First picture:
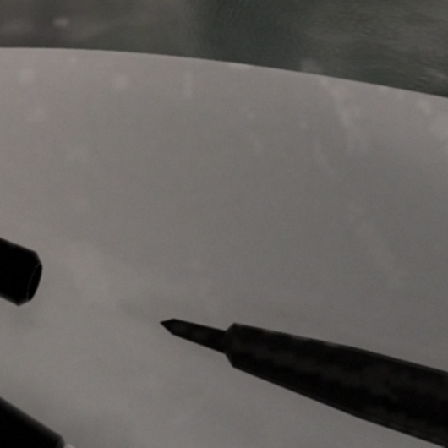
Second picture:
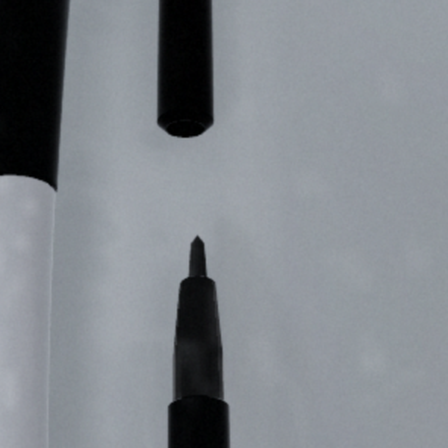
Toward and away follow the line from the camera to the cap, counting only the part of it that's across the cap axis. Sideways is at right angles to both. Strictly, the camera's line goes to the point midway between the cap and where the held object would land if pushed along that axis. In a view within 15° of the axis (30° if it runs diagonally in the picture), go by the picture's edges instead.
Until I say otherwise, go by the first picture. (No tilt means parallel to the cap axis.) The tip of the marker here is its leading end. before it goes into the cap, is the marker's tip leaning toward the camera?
no

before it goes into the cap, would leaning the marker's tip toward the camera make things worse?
no

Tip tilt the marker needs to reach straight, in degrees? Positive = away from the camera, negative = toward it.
-12.0°

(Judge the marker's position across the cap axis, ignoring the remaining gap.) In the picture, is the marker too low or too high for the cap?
It's too high in the picture.

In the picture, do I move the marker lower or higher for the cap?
Move it lower in the picture.

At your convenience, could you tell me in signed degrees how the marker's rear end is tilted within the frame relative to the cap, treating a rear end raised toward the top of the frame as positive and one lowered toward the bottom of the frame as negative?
+6.7°
